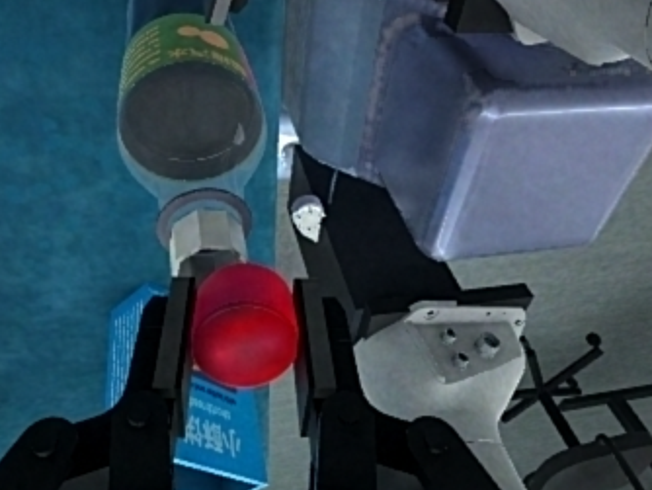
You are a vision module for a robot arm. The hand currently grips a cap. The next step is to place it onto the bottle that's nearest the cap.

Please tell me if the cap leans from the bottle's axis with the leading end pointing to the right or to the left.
Right
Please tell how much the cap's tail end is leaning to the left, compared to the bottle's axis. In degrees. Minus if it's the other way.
6
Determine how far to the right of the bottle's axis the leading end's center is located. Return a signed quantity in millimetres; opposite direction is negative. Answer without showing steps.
8.6
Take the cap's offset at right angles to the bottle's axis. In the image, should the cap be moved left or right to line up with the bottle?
Left
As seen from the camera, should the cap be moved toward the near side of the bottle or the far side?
near
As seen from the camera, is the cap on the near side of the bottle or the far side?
far
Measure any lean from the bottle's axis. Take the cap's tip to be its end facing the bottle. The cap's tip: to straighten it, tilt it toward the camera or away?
Toward, by 19°.
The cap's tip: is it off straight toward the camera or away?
Away, by 19°.
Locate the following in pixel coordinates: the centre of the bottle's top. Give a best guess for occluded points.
[210, 271]
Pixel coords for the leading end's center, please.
[244, 306]
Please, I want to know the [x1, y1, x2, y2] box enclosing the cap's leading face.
[194, 263, 292, 346]
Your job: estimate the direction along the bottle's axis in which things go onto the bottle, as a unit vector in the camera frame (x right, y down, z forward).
[-0.18, -0.63, 0.76]
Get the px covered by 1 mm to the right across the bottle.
3.2
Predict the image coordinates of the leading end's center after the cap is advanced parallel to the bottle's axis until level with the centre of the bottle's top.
[239, 277]
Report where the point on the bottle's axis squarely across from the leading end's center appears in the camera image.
[214, 300]
